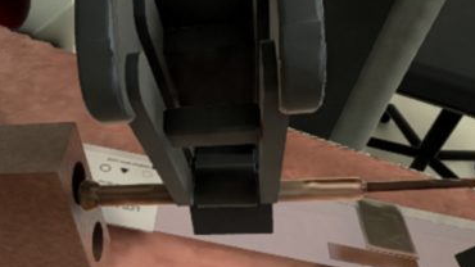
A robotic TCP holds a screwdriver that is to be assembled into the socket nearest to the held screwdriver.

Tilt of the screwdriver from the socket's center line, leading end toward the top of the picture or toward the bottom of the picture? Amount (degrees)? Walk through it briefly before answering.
Leading end at (82, 195)
50 mm back along its center line: (282, 188)
If it were straight, that would be at (282, 190)
The difference has a component of 1.4 px toward the top of the picture
At about 4.22 px/mm, that's 1.4 / 4.22 = 0.3 mm
Its rear end leans asin(0.3 / 50) = 0° that way
Answer: 0°
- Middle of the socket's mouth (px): (79, 183)
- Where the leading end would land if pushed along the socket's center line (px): (79, 195)
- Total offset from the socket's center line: 3.1 mm
